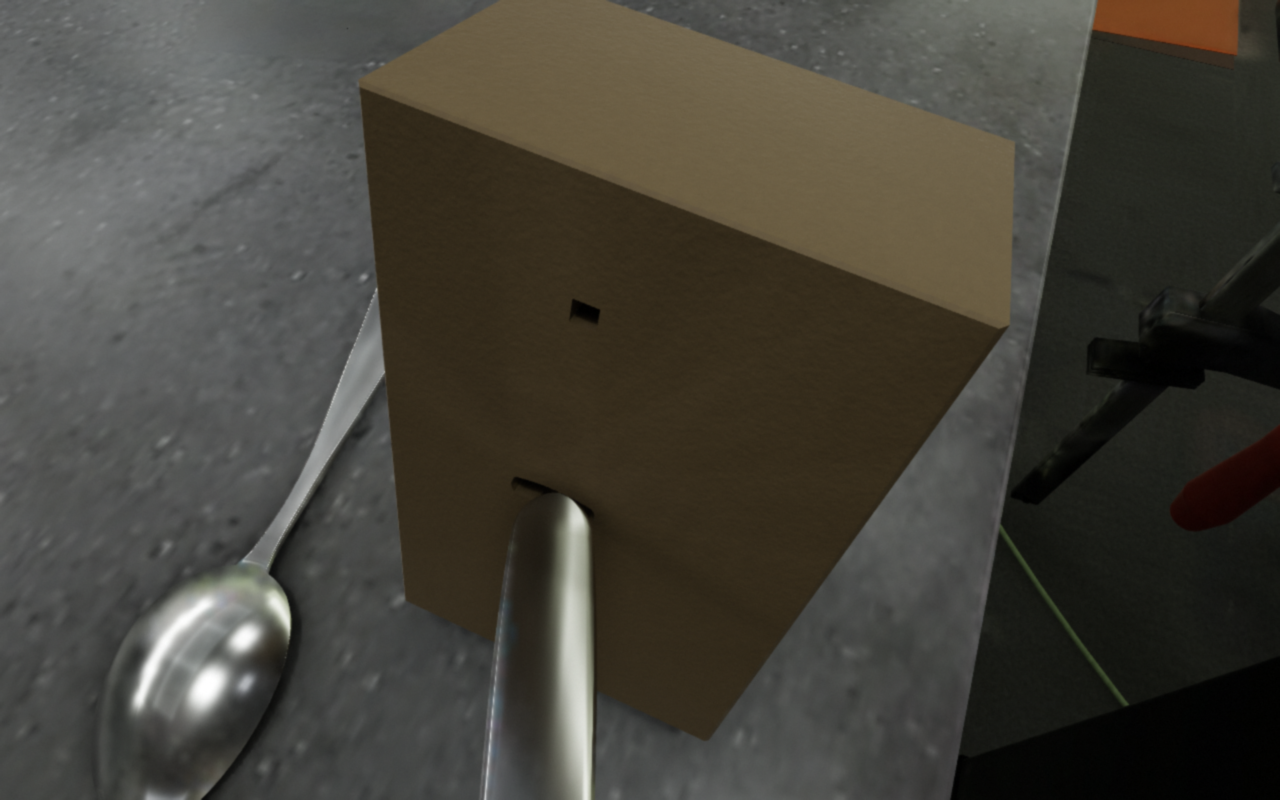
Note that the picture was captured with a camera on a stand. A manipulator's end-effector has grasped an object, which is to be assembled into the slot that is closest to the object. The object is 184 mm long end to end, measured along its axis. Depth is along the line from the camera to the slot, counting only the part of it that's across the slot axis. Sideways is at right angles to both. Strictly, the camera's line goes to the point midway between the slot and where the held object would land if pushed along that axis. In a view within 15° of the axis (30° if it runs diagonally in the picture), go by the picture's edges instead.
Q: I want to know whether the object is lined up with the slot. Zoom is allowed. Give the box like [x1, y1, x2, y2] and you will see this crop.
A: [270, 300, 700, 730]
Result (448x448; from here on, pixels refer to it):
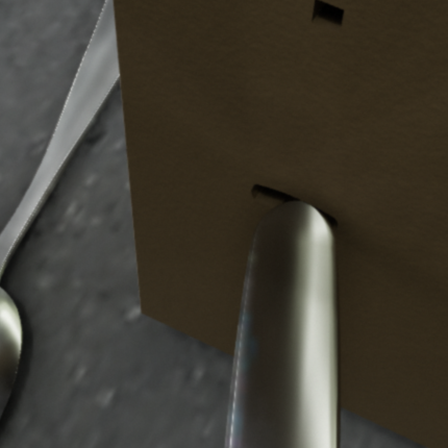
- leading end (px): (297, 205)
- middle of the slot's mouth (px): (294, 207)
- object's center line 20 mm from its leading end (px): (290, 331)
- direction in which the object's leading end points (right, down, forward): [-0.05, -0.60, 0.80]
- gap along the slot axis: 1.1 mm
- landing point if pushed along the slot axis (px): (301, 200)
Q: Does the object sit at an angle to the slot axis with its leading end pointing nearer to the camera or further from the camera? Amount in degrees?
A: 15° further
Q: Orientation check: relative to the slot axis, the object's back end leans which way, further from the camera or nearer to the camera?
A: nearer
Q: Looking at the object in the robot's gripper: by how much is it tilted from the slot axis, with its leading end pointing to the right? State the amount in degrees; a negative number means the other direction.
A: -19
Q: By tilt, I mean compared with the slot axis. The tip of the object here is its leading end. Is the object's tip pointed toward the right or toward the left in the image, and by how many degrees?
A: Toward the left, 19°
